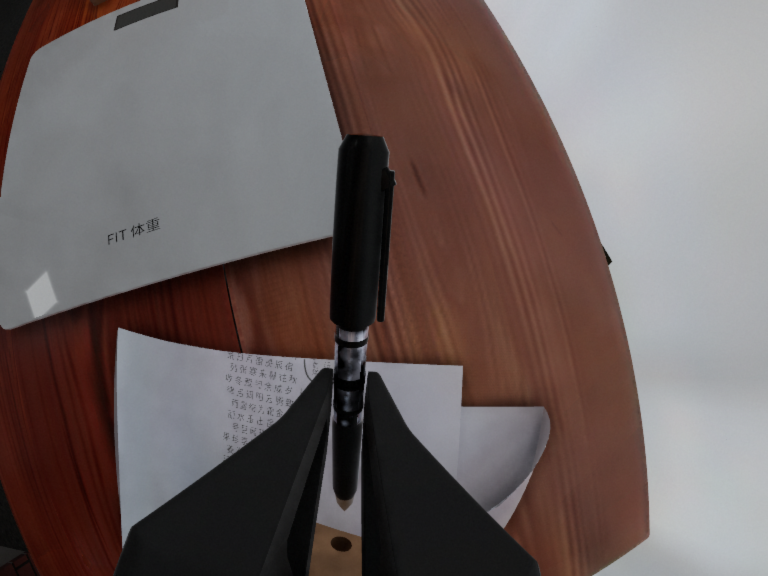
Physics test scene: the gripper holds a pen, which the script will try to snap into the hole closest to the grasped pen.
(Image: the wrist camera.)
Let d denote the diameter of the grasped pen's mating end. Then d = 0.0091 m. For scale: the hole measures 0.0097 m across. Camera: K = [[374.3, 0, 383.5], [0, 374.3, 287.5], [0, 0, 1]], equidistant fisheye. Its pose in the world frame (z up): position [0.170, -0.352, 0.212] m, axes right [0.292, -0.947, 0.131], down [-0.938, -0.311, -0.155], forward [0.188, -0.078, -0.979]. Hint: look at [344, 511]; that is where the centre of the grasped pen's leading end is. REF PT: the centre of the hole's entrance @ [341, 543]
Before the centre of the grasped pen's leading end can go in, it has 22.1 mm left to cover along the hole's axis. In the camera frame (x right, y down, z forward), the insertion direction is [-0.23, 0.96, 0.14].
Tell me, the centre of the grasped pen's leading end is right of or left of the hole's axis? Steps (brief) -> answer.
Leading end at [344, 511], hole at [341, 543]
Gap along the axis ≈ 22.1 mm
Pushed straight in, it lands at [335, 543]
Its miss has a component of 5.5 px left
Scale that way ≈ 2.21 px/mm
Offset = 5.5 / 2.21 = 2.5 mm
Answer: Left
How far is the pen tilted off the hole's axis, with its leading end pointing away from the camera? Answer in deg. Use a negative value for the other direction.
17
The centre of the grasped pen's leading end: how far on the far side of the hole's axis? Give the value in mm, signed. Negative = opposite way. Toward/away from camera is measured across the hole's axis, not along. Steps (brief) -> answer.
Leading end at [344, 511], hole at [341, 543]
Gap along the axis ≈ 22.1 mm
Pushed straight in, it lands at [335, 543]
Its miss has a component of 1.1 px towards the camera
Scale that way ≈ 1.5 px/mm
Offset = 1.1 / 1.5 = 0.7 mm
Answer: -0.7
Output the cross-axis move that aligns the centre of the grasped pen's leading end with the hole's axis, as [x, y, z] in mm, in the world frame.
[0.3, -2.5, -0.3]
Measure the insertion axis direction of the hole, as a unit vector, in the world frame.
[-0.95, -0.09, -0.31]
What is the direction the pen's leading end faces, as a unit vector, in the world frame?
[-0.80, -0.23, -0.55]
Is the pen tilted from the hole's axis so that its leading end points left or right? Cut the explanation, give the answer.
Right
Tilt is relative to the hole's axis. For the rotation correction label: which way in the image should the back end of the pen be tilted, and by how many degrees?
Right, 7°
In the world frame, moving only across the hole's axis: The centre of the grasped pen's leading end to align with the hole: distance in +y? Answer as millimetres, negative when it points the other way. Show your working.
Move right ≈ 2.5 mm, along [0.05, -0.99, 0.15]
Move away from the camera ≈ 0.7 mm, along [0.32, -0.12, -0.94]
y: 2.5 × -0.99 + 0.7 × -0.12 = -2.6 mm
Answer: -2.6
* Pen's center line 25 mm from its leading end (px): [345, 478]
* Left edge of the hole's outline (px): [330, 541]
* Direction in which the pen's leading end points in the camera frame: [-0.09, 0.91, 0.41]
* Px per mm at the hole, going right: 2.2
